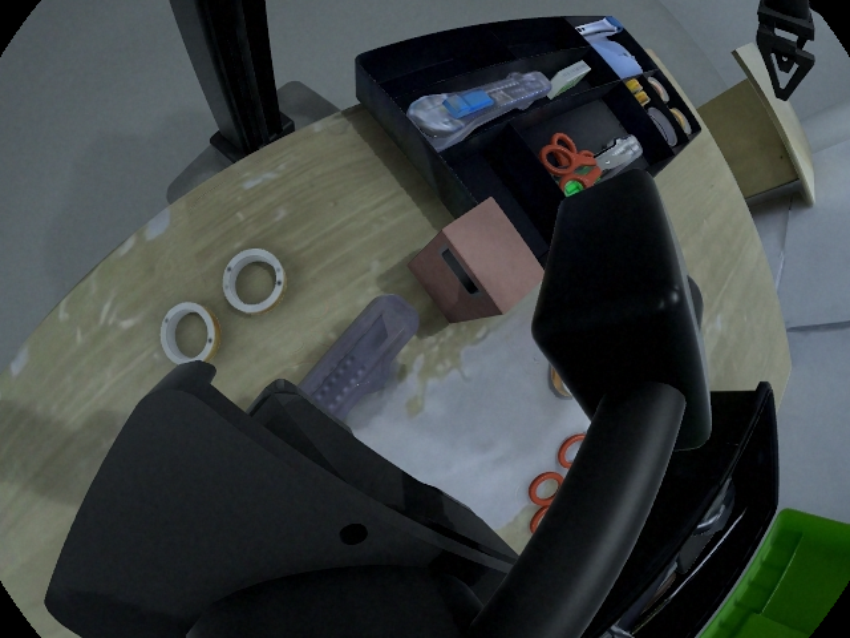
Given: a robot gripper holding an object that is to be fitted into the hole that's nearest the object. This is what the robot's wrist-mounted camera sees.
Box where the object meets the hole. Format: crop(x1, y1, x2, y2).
crop(190, 140, 520, 470)
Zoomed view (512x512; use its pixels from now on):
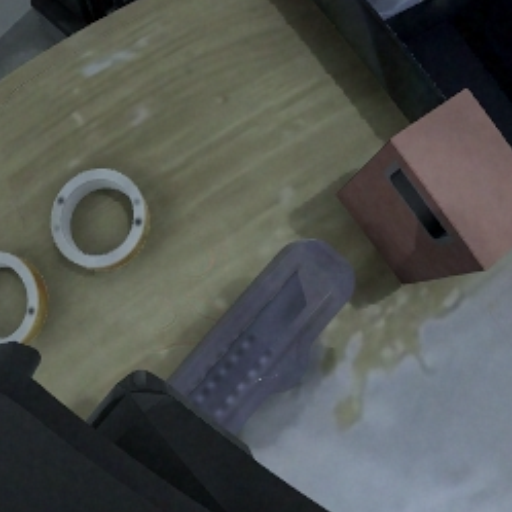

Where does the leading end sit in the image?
x=333, y=253

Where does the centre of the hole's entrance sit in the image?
x=417, y=205

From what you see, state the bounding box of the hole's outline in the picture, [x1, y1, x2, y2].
[387, 168, 448, 240]

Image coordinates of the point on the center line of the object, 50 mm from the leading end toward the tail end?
x=216, y=389

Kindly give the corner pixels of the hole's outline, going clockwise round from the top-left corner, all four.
x=387, y=177, x=399, y=168, x=448, y=235, x=434, y=240

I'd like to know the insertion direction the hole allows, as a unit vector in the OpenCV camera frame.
[0.76, -0.60, 0.25]

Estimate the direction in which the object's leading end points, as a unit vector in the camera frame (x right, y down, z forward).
[0.62, -0.74, 0.25]

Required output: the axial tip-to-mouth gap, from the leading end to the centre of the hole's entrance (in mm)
26 mm

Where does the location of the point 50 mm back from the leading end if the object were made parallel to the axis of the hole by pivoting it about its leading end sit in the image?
x=192, y=363

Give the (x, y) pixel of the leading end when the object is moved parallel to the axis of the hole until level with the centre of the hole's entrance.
x=402, y=201

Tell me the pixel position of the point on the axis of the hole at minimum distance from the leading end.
x=347, y=260

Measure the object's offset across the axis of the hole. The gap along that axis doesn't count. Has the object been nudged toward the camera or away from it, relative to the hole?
Away from it

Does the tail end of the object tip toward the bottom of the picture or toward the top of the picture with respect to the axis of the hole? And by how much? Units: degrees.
down, 11°

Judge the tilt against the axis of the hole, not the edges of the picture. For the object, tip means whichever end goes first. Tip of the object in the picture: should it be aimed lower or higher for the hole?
lower

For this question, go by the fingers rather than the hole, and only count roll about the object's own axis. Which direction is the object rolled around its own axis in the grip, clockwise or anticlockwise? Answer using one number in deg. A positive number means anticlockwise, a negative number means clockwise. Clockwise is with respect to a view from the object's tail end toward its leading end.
-1

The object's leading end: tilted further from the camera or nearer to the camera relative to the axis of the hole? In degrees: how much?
0°

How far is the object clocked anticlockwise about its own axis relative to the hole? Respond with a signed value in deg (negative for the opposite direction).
-15

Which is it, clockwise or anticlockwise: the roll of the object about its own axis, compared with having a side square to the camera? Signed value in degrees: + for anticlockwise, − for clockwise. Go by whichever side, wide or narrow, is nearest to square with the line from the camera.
-20
